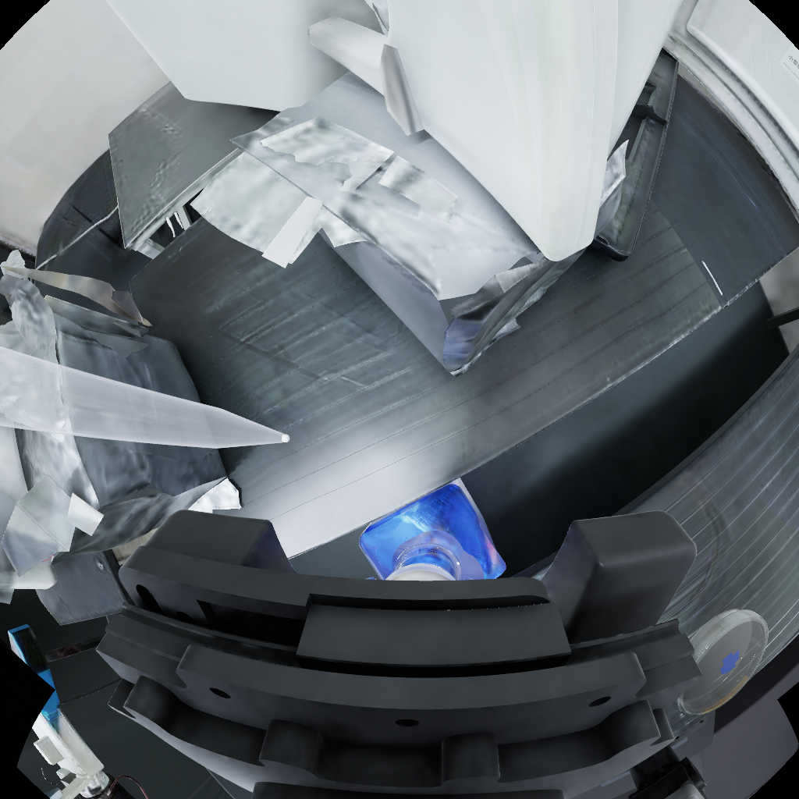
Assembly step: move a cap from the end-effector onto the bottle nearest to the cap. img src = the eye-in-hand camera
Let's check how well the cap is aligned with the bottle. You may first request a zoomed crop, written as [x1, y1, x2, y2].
[320, 530, 480, 690]
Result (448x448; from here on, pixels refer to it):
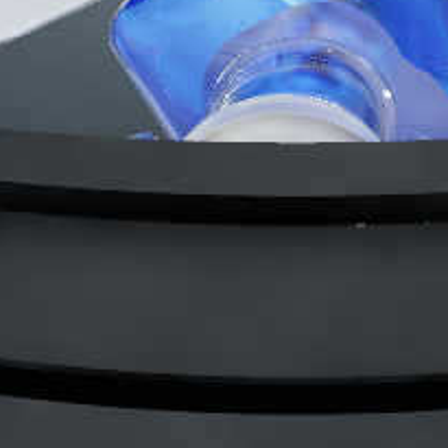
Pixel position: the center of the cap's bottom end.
(280, 210)
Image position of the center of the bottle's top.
(287, 174)
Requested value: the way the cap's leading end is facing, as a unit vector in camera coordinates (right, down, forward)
[0.05, 0.36, 0.93]
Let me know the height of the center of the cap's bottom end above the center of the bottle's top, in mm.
14.3
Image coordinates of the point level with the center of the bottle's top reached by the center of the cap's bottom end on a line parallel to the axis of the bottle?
(286, 175)
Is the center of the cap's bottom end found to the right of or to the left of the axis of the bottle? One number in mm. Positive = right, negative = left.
-0.2
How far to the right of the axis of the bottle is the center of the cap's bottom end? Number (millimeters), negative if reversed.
-0.2
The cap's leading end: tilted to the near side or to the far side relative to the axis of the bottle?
Far side
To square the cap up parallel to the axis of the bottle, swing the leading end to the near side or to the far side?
Near side
